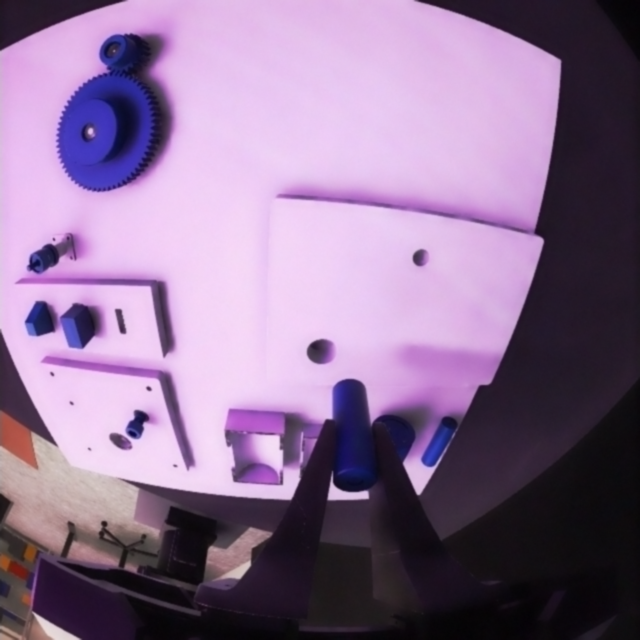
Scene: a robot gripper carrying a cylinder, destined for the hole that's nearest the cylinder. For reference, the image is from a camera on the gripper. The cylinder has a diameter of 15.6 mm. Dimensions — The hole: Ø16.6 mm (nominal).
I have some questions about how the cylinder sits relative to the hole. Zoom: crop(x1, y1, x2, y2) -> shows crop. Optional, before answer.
crop(200, 310, 440, 550)
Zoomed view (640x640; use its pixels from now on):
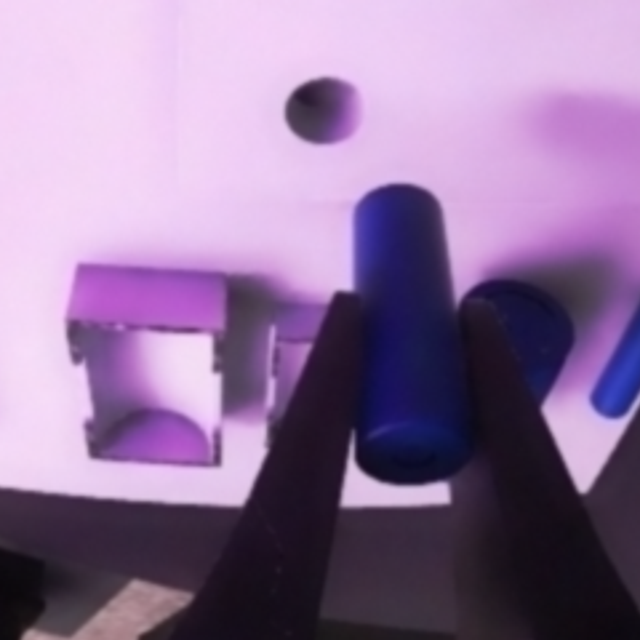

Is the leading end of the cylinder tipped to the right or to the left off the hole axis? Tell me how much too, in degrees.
4° right

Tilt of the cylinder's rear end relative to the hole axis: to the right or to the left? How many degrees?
4° left

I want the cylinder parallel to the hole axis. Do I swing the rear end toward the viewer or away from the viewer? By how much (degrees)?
2° away

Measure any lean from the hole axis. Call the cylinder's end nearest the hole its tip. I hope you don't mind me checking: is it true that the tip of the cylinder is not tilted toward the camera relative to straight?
Yes

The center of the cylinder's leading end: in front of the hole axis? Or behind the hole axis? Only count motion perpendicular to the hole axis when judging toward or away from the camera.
In front

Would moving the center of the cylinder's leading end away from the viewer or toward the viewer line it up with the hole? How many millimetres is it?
3 mm away

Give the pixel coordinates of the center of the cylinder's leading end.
(397,217)

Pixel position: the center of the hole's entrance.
(326,112)

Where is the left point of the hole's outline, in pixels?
(285,117)

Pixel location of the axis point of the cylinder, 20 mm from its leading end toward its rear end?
(404,301)

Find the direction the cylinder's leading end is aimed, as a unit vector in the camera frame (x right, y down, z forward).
[0.02, -0.47, 0.88]

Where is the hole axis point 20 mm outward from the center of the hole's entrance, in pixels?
(331,173)

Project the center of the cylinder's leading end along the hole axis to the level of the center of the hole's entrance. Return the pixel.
(375,94)

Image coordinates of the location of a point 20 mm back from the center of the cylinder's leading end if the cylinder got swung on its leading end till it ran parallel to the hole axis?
(413,303)

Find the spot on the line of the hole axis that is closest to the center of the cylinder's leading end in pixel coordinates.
(337,236)

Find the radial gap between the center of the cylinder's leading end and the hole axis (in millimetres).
11
